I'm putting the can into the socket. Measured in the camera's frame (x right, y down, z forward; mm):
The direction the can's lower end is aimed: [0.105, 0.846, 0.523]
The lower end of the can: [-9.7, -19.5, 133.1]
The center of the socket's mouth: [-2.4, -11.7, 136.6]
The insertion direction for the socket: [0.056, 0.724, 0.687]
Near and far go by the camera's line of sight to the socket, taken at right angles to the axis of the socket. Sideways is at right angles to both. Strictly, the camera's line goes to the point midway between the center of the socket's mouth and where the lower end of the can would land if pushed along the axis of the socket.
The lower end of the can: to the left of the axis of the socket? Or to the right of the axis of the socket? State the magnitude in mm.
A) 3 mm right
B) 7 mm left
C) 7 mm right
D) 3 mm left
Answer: B

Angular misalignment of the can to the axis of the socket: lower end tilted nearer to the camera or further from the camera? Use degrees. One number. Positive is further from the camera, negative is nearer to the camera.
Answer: -12

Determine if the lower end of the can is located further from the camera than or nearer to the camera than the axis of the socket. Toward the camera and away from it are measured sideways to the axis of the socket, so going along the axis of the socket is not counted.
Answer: further

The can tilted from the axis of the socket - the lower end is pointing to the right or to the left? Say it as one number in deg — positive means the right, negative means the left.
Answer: 2
